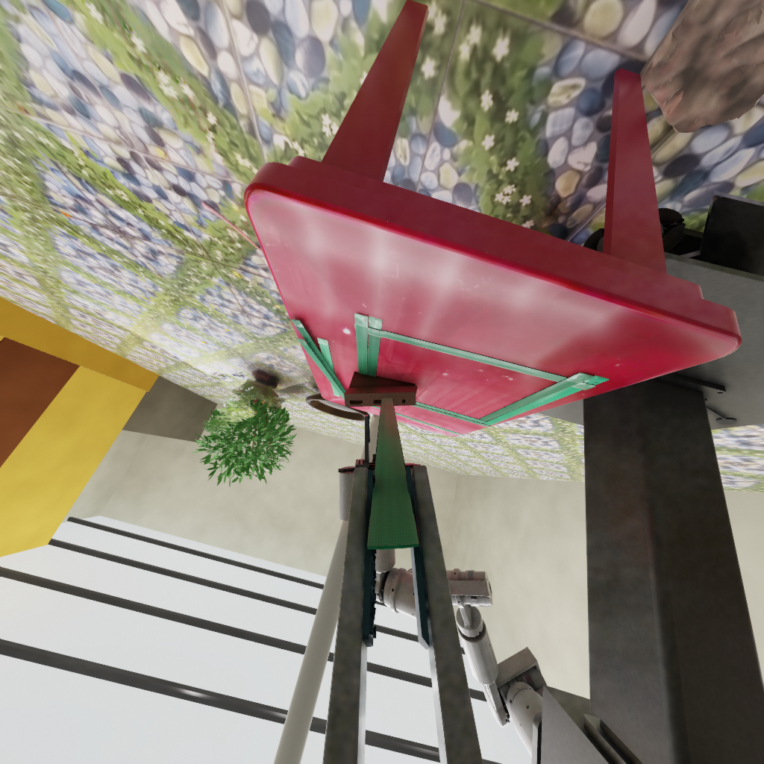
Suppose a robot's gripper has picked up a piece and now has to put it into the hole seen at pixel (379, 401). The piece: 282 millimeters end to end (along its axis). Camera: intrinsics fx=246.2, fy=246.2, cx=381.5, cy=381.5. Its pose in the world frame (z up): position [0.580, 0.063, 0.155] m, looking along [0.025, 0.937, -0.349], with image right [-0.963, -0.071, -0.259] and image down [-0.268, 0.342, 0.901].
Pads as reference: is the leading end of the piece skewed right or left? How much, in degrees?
0°

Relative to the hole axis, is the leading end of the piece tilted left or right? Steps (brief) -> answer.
Leading end at (386, 398)
50 mm back along its center line: (387, 404)
If it were straight, that would be at (384, 410)
The difference has a component of 1.4 px right
At about 0.81 px/mm, that's 1.4 / 0.81 = 1.7 mm
Its tail end leans asin(1.7 / 50) = 2° that way, so its leading end points left
=> Left

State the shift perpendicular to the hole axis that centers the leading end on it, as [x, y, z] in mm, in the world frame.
[9.0, 9.9, 14.2]

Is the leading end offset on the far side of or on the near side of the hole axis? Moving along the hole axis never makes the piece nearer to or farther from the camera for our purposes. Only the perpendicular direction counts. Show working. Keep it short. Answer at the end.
Leading end at (386, 398), hole at (379, 401)
Gap along the axis ≈ 27.3 mm
Pushed straight in, it lands at (388, 393)
Its miss has a component of 10.6 px to the near side
Scale that way ≈ 0.62 px/mm
Offset = 10.6 / 0.62 = 17.1 mm
=> Near side

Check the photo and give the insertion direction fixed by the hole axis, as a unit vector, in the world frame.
[0.00, 0.82, -0.57]

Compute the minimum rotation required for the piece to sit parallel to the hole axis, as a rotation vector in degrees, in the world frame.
[-9, 1, 2]

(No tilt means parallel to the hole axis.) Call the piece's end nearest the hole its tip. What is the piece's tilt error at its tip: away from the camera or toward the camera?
The tip is off by 9° away from the camera.

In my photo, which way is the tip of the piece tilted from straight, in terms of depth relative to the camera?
Away from the camera
